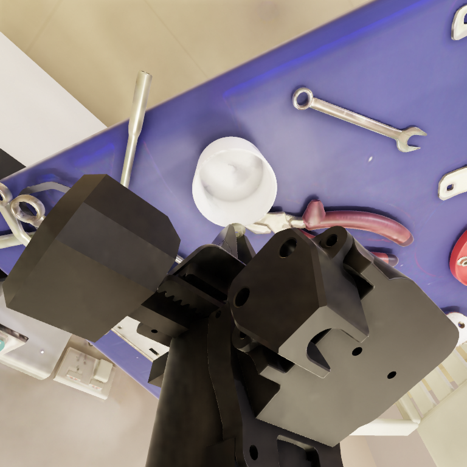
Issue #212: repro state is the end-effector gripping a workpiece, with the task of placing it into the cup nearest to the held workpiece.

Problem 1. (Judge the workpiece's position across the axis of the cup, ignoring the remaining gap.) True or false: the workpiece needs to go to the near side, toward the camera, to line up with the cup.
True
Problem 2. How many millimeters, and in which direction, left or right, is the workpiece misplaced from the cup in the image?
3.6 mm, left
